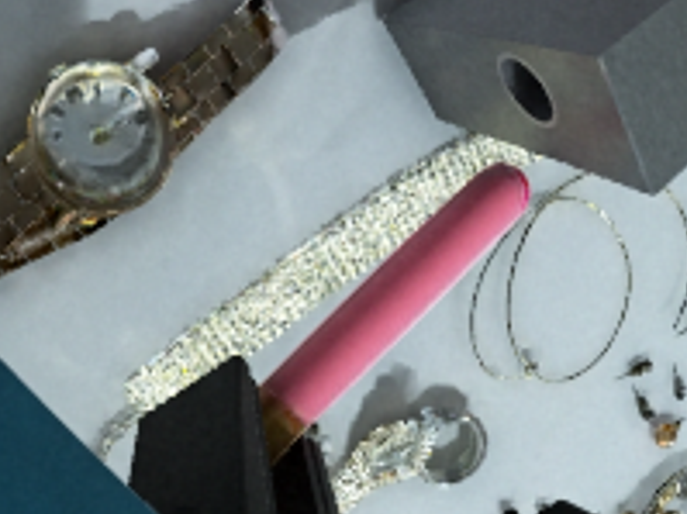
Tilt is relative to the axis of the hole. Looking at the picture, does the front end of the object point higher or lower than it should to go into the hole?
higher
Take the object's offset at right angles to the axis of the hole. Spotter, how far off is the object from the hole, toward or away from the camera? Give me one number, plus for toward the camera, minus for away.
-12.0 mm
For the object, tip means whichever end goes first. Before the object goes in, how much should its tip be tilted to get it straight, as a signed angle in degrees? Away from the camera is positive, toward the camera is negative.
-7.8°
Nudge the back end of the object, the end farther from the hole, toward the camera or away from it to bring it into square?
Away from it
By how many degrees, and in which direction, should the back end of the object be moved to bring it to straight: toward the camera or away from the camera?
7.8°, away from the camera
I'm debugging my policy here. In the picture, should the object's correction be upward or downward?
Upward
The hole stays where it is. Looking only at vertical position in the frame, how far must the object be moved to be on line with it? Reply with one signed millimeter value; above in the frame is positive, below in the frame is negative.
+12.5 mm
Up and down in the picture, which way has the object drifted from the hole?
Down
